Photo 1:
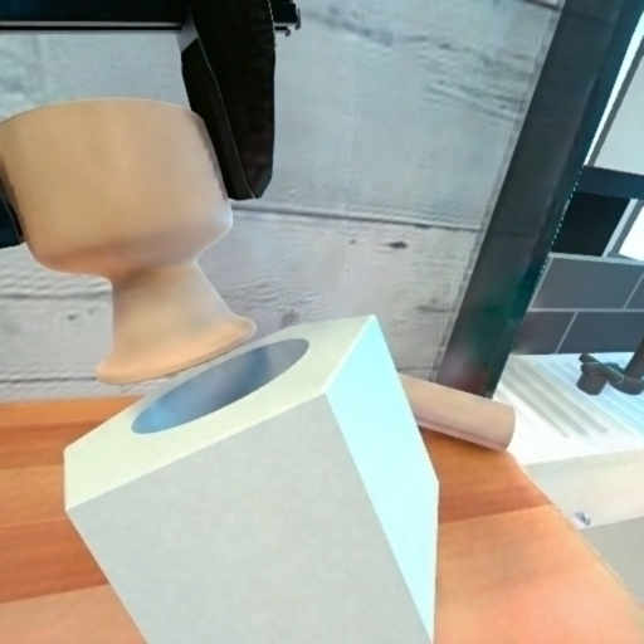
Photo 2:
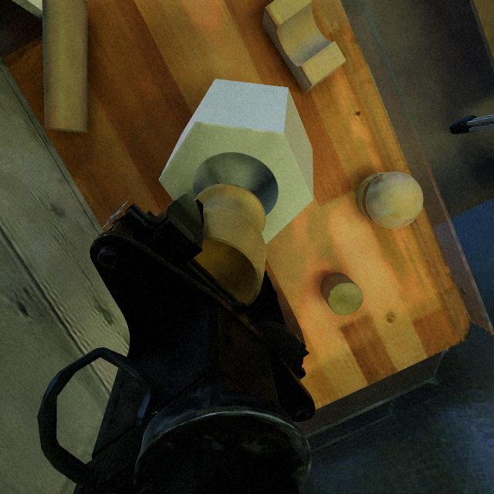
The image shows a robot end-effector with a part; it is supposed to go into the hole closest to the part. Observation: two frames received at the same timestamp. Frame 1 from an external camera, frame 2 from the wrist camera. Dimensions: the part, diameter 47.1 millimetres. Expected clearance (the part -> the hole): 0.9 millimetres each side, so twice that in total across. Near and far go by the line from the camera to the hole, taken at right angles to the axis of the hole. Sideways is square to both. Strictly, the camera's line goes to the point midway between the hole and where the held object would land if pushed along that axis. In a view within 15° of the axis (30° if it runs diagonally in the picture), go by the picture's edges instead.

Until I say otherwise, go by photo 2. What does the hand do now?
Tilt the part's back end 10° away from the viewer, pivoting on its leading end. Move the part 11.5 mm toward the viewer. Then slide it straight in.
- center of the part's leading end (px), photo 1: [182, 350]
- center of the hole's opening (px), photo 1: [225, 378]
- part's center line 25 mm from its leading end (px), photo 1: [152, 262]
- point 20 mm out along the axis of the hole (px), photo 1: [192, 310]
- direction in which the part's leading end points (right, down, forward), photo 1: [0.22, 0.94, 0.25]
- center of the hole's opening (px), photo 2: [235, 190]
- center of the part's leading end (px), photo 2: [228, 217]
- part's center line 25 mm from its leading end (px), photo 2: [221, 241]
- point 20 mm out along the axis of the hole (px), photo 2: [230, 212]
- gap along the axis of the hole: 10.6 mm
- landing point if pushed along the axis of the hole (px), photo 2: [231, 205]
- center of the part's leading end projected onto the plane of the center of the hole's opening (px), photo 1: [199, 383]
